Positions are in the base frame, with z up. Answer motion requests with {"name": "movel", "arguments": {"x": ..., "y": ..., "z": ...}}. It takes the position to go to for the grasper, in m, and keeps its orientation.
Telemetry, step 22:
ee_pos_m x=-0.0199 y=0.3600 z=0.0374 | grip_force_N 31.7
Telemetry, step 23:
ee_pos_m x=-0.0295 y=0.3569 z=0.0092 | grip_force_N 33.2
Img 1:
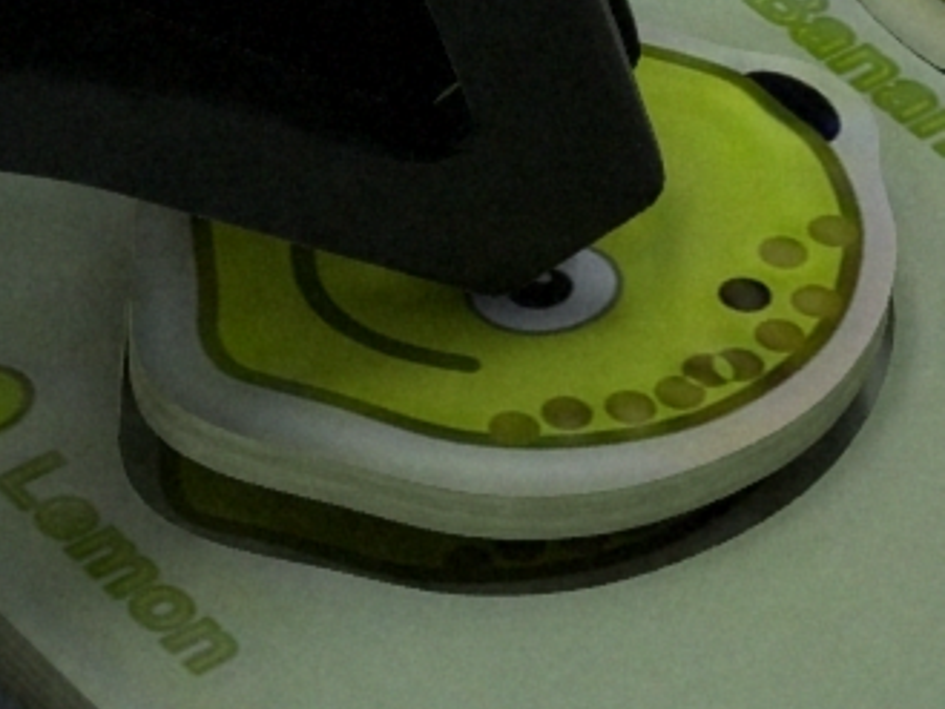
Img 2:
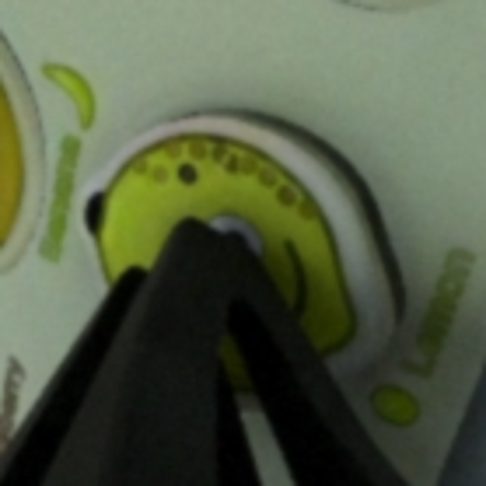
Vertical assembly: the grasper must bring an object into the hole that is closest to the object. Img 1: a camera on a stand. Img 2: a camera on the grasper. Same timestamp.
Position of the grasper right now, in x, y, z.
x=-0.0295 y=0.3569 z=0.0092
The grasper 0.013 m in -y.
{"name": "movel", "arguments": {"x": -0.0295, "y": 0.3439, "z": 0.0092}}
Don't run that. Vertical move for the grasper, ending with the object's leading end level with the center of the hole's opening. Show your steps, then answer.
Now at x=-0.0295 y=0.3569 z=0.0092
Move by x=0.0000 y=0.0000 z=-0.0044
x: -0.0295 + 0.0000 = -0.0295
y: 0.3569 + 0.0000 = 0.3569
z: 0.0092 - 0.0044 = 0.0048
=> {"name": "movel", "arguments": {"x": -0.0295, "y": 0.3569, "z": 0.0048}}
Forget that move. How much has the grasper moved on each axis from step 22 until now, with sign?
x=-0.0096 y=-0.0031 z=-0.0282
